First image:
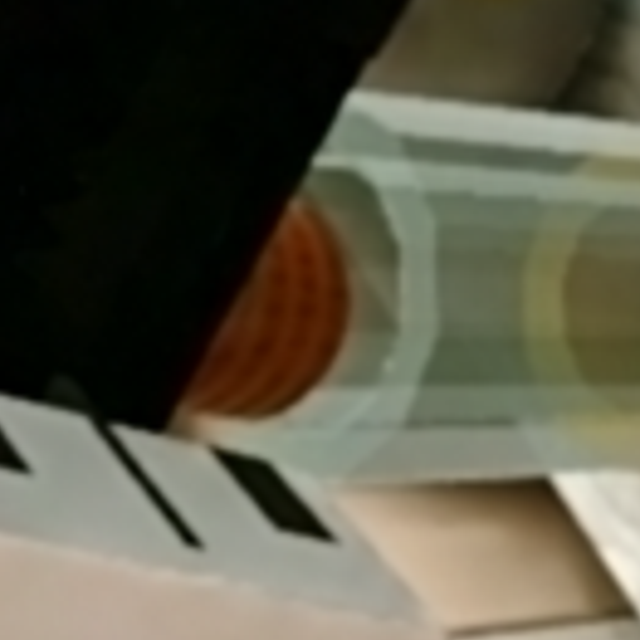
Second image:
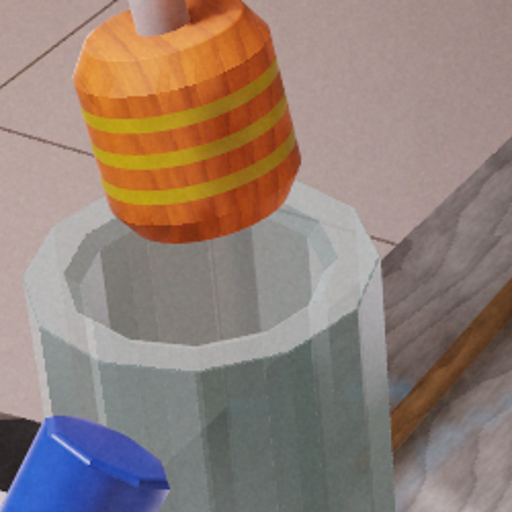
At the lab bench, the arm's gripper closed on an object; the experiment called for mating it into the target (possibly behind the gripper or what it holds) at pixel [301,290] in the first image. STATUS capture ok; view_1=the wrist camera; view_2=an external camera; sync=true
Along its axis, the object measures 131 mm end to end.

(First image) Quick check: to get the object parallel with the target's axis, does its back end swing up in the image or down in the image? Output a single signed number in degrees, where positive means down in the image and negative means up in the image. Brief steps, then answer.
Leading end at (278, 313)
10 mm back along its center line: (220, 300)
If it were straight, that would be at (208, 311)
The difference has a component of 11.2 px up in the image
At about 9.02 px/mm, that's 11.2 / 9.02 = 1.2 mm
Its back end leans asin(1.2 / 10) = 7° that way, so its leading end points down in the image
Answer: +7
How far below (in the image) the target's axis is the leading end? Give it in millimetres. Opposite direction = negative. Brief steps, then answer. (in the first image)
Leading end at (278, 313), target at (301, 290)
Gap along the axis ≈ 6.4 mm
Pushed straight in, it lands at (320, 314)
Its miss has a component of 23.1 px down in the image
Scale that way ≈ 8.55 px/mm
Offset = 23.1 / 8.55 = 2.7 mm
Answer: +2.7
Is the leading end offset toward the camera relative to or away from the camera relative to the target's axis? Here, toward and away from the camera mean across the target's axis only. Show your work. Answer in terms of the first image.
The first image: leading end at (278, 313), target at (301, 290)
The second image: leading end at (211, 207), target at (200, 265)
Let g be the gap along the axis, d the offset away from the first image's camera, and s the offset downward in the first image
s ≈ 2.7 mm
In the first image it looks 2.6 mm out along the axis: 0.77 g + 0.64 d = 2.6
In the second image it looks 7.5 mm out along the axis: 0.83 g - 0.55 d + 0.06 s = 7.5
Solving: g = 6.4 mm, d = -3.7 mm
Answer: toward
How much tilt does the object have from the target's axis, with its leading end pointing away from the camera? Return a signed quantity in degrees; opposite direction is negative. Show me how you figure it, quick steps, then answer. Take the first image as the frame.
Leading end at (278, 313)
10 mm back along its center line: (220, 300)
If it were straight, that would be at (208, 311)
The difference has a component of 9.7 px toward the camera
At about 5.48 px/mm, that's 9.7 / 5.48 = 1.8 mm
Its back end leans asin(1.8 / 10) = 10° that way, so its leading end points away from the camera
Answer: +10
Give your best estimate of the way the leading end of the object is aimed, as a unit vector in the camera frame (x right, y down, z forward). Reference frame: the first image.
[0.61, 0.07, 0.79]
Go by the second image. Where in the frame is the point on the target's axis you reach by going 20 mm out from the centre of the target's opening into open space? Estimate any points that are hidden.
(186, 136)
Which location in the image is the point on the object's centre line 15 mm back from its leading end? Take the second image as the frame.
(184, 103)
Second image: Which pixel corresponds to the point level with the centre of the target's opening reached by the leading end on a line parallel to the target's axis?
(215, 247)
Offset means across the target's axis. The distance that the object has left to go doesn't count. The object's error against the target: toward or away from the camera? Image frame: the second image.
Away
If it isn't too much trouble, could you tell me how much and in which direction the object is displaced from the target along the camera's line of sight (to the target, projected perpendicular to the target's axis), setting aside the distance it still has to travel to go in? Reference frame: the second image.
3.9 mm away from the camera
